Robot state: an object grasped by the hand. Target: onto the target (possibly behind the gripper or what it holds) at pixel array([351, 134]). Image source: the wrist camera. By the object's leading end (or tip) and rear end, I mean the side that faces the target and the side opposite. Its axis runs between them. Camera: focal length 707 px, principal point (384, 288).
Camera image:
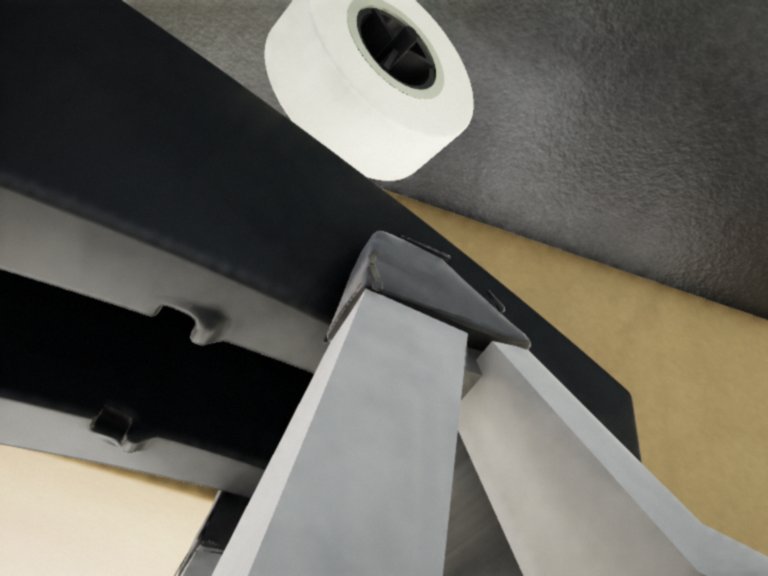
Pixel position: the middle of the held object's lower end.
(296, 258)
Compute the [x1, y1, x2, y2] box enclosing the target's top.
[302, 88, 402, 175]
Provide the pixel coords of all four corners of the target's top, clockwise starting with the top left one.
(350, 88), (402, 128), (351, 175), (302, 140)
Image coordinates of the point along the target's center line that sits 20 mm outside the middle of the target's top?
(331, 193)
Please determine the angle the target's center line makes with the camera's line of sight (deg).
39
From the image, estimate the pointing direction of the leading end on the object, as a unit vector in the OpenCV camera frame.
[0.15, -0.58, 0.80]
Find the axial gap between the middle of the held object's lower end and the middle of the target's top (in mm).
32.4
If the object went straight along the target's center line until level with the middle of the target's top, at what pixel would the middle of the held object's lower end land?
(332, 158)
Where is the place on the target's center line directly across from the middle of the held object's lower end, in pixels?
(316, 236)
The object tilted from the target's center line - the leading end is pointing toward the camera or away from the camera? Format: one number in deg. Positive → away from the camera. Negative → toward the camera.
13
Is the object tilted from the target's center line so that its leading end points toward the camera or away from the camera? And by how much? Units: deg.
13 degrees away
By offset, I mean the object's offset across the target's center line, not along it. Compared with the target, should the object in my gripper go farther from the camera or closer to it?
It should go closer to the camera.
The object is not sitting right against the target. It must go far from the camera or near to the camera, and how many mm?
Near to the camera, by 8.4 mm.
